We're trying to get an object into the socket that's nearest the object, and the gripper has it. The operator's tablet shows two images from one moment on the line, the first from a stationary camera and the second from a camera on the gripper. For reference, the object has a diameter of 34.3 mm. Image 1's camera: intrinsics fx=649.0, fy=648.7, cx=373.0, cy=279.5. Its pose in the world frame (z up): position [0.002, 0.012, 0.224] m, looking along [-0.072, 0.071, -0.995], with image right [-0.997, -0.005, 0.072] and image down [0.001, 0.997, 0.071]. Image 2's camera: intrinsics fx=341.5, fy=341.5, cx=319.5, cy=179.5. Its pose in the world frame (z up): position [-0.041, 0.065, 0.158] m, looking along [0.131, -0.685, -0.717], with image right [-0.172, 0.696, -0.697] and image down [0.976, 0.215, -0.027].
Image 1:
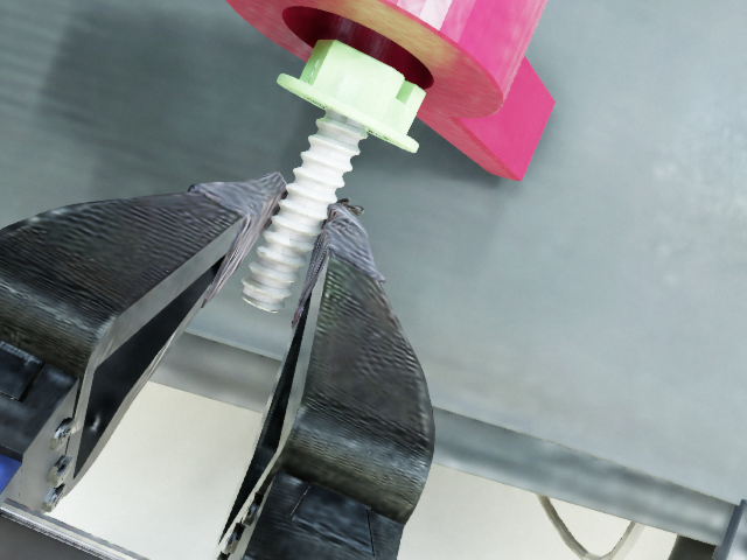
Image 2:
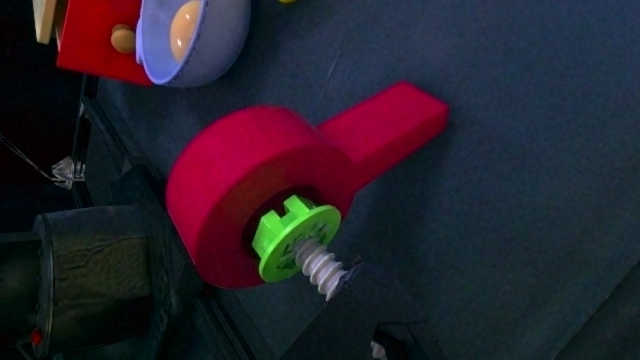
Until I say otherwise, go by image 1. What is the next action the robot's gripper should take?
Tilt the object's rear end 3° to the right and 8° nearer to the camera, pivoting on its leading end. Shift the object 4.1 mm to the left and 6.4 mm further from the camera. Then slide it straight in.
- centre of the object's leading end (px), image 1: (372, 65)
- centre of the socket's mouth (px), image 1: (358, 51)
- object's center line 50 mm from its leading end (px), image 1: (276, 265)
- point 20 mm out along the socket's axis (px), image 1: (324, 132)
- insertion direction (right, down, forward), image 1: [0.39, -0.92, -0.04]
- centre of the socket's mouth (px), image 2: (286, 224)
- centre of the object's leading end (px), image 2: (282, 221)
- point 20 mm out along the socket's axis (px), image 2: (315, 261)
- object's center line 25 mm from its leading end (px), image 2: (327, 273)
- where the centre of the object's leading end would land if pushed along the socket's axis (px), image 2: (277, 216)
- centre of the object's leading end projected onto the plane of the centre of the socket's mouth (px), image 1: (377, 51)
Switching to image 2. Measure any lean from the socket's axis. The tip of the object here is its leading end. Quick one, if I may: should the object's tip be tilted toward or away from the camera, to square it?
Away
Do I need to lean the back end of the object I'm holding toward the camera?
Yes.
